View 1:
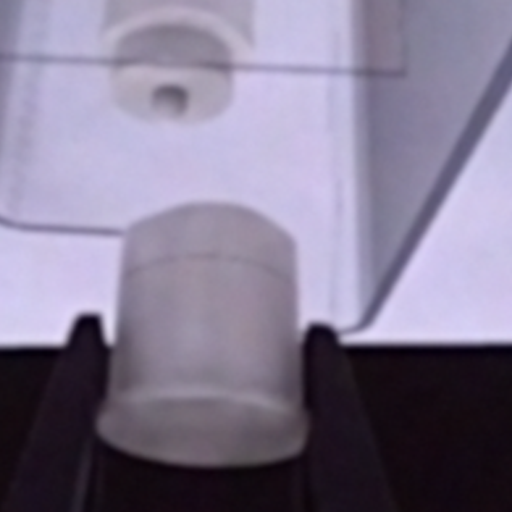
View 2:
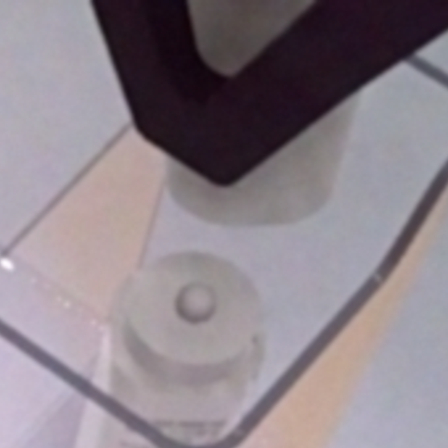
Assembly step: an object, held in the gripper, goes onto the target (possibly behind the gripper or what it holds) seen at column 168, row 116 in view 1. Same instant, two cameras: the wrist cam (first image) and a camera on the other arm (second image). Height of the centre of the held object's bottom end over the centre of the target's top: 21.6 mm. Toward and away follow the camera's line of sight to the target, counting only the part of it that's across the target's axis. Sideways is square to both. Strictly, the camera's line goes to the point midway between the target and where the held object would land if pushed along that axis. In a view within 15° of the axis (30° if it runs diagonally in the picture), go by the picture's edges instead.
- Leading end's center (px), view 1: (208, 247)
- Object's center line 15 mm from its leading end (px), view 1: (205, 349)
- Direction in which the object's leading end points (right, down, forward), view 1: [0.07, -0.85, 0.53]
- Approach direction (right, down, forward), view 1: [0.08, -0.90, 0.43]
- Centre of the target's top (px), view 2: (199, 291)
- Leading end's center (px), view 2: (249, 160)
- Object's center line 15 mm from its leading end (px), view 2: (264, 78)
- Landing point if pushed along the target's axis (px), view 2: (217, 253)
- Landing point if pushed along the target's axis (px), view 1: (215, 111)
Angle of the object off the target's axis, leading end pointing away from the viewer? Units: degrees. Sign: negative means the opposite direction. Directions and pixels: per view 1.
6.3
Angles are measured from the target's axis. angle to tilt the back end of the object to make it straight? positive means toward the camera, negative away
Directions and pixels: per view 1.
-6.3°
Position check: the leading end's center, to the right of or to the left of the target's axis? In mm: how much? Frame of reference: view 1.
Right, 7 mm
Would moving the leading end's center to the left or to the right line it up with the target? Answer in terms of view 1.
Left
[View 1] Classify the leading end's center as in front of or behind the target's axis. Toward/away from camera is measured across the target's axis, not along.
In front
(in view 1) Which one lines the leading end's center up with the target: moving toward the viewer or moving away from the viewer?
Away
